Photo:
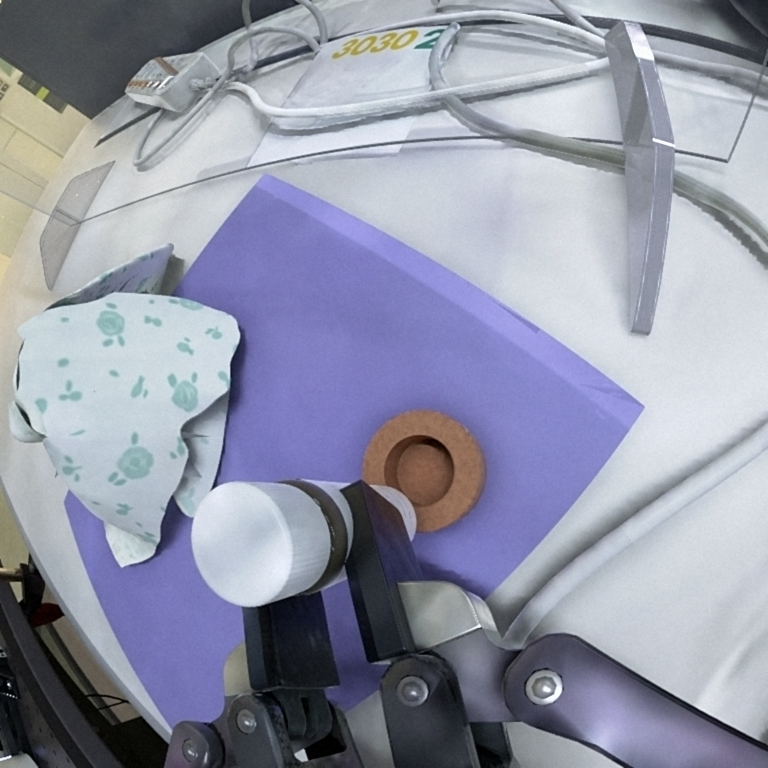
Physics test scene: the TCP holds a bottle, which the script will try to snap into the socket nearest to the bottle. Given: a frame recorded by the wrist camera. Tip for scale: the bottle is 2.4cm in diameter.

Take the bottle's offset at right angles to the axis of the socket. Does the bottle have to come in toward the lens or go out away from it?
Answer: in

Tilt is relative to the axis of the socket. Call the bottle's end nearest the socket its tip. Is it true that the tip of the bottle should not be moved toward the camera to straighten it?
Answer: No

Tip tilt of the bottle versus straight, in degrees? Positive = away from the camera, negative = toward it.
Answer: +4.4°
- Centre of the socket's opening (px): (418, 470)
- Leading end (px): (383, 521)
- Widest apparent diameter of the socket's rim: 73 px
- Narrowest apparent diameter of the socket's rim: 70 px
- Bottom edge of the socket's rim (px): (421, 507)
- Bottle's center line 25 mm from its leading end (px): (355, 527)
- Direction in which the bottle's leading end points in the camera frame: [0.31, 0.26, 0.92]
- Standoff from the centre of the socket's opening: 7.1 mm
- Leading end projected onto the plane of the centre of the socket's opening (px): (391, 519)
